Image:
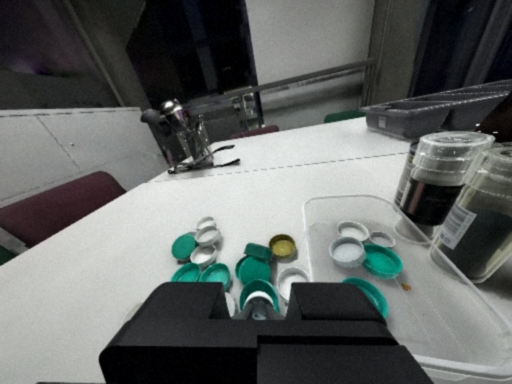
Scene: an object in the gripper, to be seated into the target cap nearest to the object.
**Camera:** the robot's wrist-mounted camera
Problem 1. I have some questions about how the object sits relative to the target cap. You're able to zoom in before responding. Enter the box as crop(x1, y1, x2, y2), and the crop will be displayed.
crop(210, 260, 310, 360)
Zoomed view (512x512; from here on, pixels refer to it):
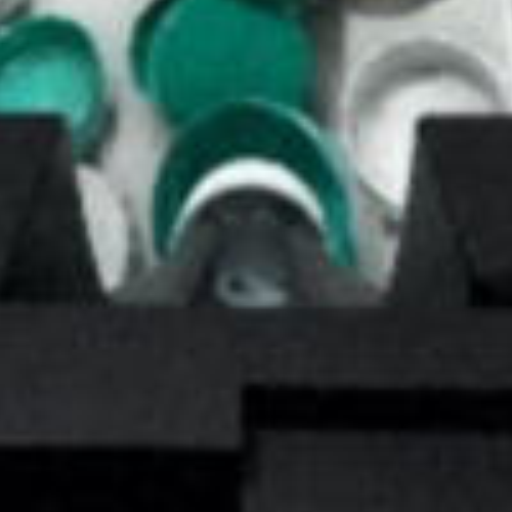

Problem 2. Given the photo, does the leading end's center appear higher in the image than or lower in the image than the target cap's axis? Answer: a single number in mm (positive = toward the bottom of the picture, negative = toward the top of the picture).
-2.0

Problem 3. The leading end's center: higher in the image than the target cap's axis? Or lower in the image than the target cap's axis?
Higher

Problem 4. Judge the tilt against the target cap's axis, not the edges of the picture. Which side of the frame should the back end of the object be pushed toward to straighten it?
Left

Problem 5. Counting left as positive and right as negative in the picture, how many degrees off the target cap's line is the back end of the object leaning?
-13°

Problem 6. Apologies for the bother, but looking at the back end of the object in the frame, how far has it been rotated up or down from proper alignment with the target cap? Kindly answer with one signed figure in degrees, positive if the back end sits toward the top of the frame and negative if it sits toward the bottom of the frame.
-17°

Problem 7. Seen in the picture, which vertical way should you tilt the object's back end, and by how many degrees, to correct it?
Up, 17°

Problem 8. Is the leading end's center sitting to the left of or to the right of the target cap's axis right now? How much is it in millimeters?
5.9 mm right

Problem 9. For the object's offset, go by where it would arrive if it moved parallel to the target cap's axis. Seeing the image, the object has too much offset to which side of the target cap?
The right
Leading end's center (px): (252, 233)
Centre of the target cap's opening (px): (245, 219)
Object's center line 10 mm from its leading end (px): (251, 272)
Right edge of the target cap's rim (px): (344, 228)

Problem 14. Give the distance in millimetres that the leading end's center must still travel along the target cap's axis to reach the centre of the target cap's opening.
Unclear at this size: roughly 11 to 31 mm. A closer look would settle it.
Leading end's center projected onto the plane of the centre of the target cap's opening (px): (274, 209)
